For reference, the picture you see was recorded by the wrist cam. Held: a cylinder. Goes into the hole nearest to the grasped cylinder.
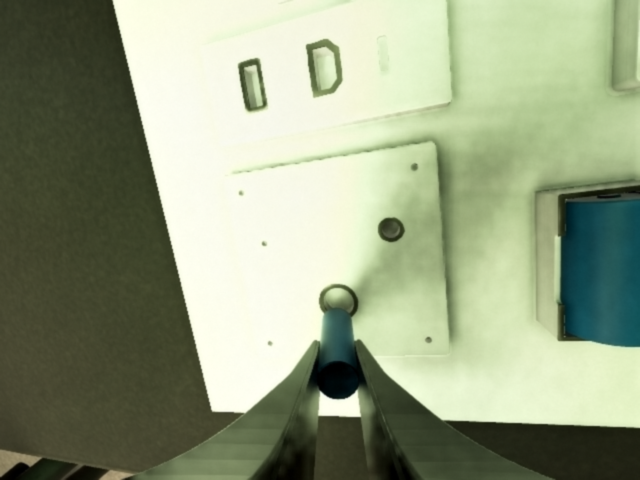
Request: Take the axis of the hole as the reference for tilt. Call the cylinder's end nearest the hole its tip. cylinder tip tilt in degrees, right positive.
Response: -8
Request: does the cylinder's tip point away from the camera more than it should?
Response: yes
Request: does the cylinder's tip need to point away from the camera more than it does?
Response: no
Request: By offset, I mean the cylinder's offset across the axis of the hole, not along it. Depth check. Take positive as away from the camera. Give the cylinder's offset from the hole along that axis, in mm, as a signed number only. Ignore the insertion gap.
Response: +7.5
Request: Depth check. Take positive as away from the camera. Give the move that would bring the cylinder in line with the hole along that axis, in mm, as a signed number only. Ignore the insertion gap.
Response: -7.5
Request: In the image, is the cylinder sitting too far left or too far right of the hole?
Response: Right
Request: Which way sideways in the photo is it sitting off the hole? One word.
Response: right
